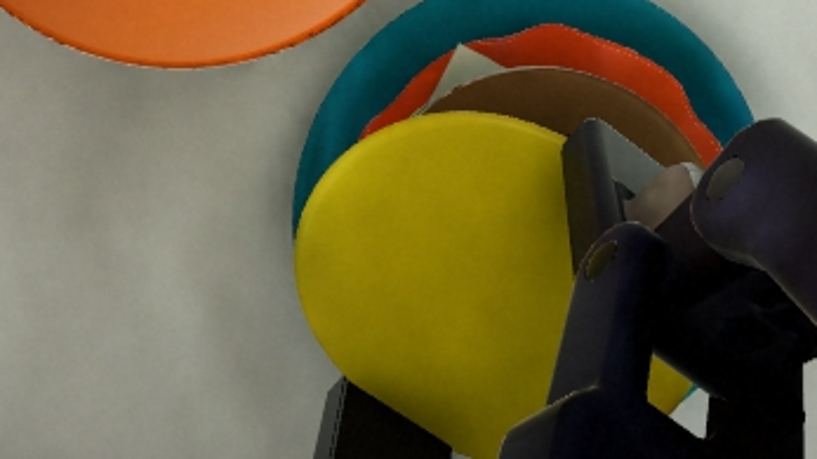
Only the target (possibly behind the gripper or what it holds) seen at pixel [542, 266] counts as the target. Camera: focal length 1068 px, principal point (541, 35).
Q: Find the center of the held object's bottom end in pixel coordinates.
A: (499, 294)
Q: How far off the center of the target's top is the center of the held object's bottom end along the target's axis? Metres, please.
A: Can't tell exactly from nearly end-on: probably 0.008 to 0.028 m. A look from the side would settle it.
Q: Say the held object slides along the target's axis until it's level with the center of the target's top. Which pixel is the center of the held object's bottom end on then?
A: (498, 267)
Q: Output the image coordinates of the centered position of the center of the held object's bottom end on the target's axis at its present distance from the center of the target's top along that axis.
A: (547, 292)
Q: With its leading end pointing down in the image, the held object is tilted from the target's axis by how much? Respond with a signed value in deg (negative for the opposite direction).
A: -16
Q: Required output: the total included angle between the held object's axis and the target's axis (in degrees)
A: 16 degrees
